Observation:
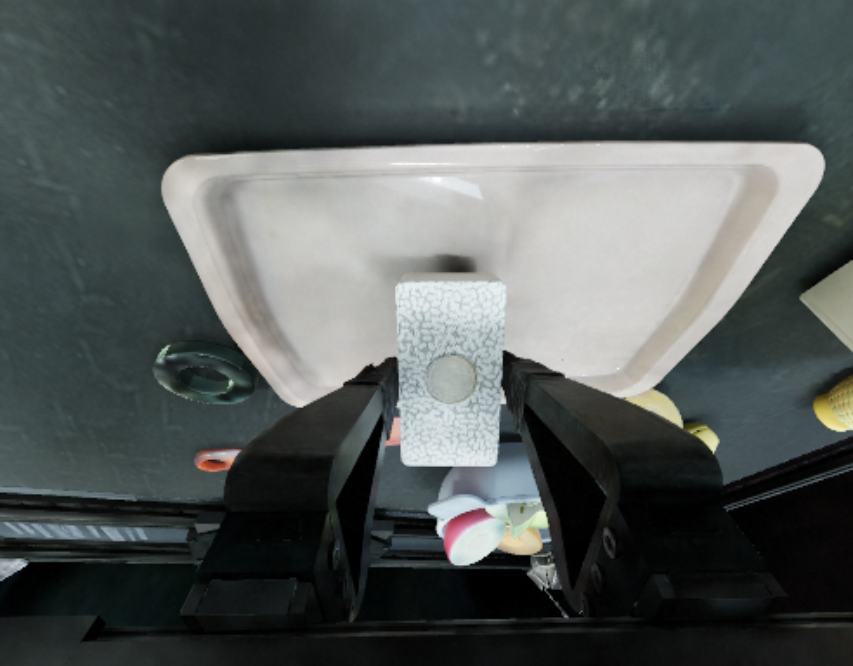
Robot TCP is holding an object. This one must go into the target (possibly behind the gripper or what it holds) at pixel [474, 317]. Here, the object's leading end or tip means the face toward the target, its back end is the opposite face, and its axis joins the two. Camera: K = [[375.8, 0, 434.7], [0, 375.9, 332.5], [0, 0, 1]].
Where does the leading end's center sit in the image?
(449, 359)
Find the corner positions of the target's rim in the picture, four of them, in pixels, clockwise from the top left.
(158, 176), (806, 163), (635, 389), (288, 403)
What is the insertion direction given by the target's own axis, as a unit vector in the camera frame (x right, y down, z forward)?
[-0.05, -0.76, 0.65]
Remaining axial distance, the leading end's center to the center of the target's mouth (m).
0.0237 m
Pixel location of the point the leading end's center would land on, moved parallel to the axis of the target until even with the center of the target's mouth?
(445, 317)
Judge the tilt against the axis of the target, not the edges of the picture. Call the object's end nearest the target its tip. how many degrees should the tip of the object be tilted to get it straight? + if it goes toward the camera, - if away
+33°
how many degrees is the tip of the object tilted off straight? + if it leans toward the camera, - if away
-33°
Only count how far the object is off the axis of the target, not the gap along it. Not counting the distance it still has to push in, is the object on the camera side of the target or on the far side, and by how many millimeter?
On the camera side, 2.5 mm.
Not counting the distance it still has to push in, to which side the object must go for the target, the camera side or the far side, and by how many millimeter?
To the far side, 2.5 mm.
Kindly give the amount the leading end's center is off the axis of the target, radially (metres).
0.0131 m
